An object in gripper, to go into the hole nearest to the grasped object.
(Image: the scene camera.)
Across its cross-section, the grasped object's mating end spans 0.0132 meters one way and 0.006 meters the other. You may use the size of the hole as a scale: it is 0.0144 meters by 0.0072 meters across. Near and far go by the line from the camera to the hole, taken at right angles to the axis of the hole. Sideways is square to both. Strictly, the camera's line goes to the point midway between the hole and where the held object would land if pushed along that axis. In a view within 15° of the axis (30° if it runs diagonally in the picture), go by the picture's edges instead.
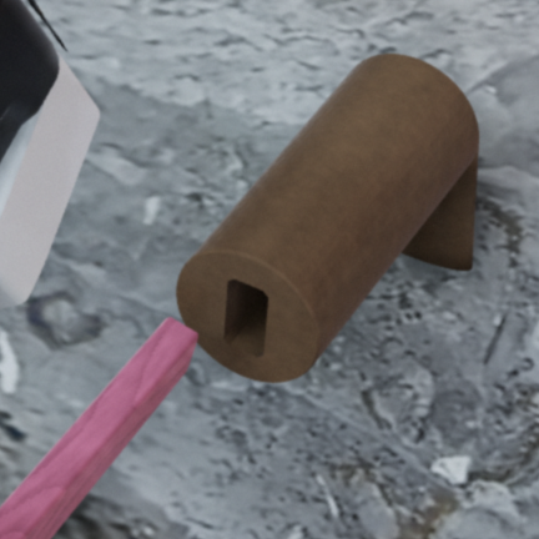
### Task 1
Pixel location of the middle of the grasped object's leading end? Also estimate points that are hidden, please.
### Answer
(179, 341)
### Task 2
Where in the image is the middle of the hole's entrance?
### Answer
(245, 318)
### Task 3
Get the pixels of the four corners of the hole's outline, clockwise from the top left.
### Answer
(228, 276), (268, 293), (263, 359), (223, 343)
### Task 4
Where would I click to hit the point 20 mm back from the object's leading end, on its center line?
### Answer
(114, 418)
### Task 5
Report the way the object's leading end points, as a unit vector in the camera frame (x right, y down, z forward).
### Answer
[0.52, -0.56, 0.64]
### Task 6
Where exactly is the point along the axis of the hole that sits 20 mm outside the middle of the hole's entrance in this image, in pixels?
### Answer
(183, 394)
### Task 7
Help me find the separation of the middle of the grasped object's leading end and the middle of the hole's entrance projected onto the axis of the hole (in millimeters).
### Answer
8.6
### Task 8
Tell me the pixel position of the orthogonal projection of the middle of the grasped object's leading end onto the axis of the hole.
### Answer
(219, 350)
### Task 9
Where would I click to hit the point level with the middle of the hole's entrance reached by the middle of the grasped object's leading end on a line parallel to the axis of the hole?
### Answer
(206, 309)
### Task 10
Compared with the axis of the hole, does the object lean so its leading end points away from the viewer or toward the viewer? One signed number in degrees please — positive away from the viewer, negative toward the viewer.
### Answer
0
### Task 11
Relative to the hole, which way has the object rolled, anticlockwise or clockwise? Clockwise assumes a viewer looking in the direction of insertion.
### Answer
Clockwise
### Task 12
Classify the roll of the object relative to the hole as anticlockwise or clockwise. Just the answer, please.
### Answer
Clockwise
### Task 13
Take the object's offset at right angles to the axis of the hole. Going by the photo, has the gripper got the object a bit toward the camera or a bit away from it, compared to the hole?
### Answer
A bit away from the camera, 4.4 mm.
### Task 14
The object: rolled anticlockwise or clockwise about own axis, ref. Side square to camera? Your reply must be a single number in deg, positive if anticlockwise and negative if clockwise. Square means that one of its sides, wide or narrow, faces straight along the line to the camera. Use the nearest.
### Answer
14
